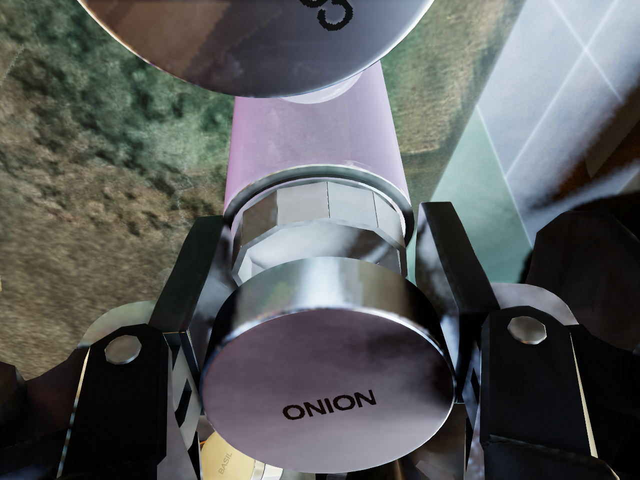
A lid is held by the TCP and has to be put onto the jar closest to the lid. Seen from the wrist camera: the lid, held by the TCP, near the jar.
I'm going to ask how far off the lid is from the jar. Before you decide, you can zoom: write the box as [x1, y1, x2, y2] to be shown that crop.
[130, 110, 500, 480]
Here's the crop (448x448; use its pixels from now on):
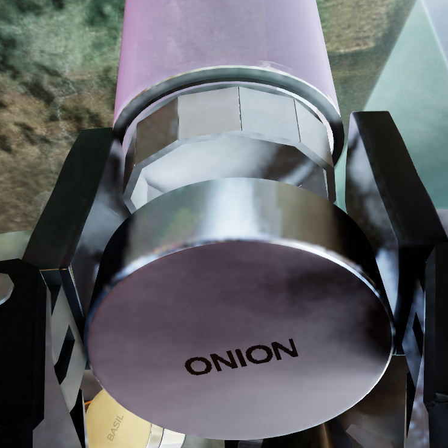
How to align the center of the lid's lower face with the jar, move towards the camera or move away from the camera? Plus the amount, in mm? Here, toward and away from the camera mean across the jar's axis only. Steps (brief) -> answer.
Leading end at (237, 288), jar at (230, 199)
Gap along the axis ≈ 17.1 mm
Pushed straight on, it lands at (232, 198)
Its miss has a component of 1.2 px towards the camera
Scale that way ≈ 3.13 px/mm
Offset = 1.2 / 3.13 = 0.4 mm
=> Away, 0.4 mm
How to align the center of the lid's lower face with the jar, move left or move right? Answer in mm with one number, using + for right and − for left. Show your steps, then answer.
Leading end at (237, 288), jar at (230, 199)
Gap along the axis ≈ 17.1 mm
Pushed straight on, it lands at (232, 198)
Its miss has a component of 2.2 px right
Scale that way ≈ 5.7 px/mm
Offset = 2.2 / 5.7 = 0.4 mm
=> -0.4
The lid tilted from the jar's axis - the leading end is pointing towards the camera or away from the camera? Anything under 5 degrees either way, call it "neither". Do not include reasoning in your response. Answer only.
Away
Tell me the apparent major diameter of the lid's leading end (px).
278 px
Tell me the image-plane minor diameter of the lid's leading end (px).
198 px
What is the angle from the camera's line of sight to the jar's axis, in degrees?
57 degrees
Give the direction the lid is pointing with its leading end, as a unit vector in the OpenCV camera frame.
[-0.01, -0.55, 0.83]
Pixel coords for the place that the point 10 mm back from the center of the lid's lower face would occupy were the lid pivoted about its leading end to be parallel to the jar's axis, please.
(241, 352)
